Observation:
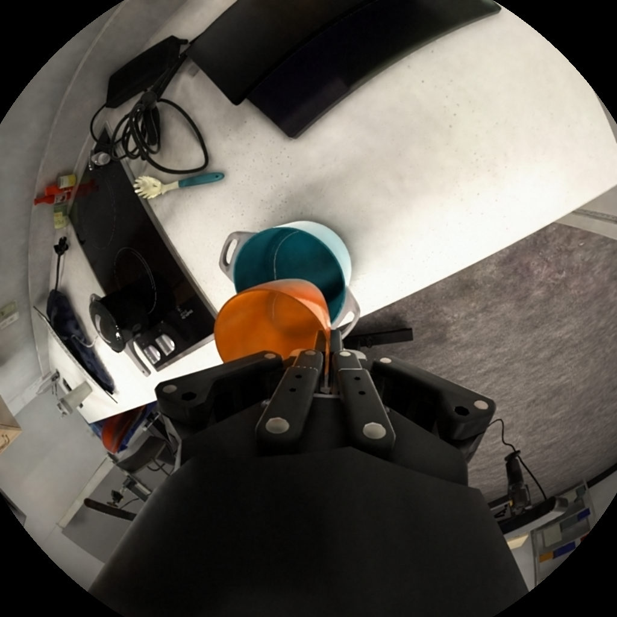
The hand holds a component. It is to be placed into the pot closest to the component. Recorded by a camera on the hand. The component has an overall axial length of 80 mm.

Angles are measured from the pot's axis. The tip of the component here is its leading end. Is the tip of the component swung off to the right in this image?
No.
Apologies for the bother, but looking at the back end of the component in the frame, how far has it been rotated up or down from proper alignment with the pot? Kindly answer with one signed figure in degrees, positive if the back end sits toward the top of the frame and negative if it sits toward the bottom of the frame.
+5.0°
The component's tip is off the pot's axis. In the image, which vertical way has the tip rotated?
Down
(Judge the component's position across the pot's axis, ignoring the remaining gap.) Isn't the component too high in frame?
No
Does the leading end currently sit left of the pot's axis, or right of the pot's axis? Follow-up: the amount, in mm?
16.5 mm right
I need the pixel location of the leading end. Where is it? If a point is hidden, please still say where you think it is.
[298, 305]
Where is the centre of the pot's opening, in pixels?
[285, 287]
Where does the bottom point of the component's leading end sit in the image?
[298, 329]
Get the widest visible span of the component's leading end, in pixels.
55
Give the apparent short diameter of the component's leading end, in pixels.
49
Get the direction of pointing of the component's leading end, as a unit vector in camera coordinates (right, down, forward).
[0.21, -0.35, 0.91]
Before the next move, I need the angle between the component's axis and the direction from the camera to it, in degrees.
24.7
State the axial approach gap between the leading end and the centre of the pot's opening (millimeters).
11.0
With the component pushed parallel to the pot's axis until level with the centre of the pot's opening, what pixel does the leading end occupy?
[302, 300]
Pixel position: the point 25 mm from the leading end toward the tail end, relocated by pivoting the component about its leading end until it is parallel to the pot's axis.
[289, 317]
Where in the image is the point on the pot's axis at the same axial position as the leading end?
[280, 291]
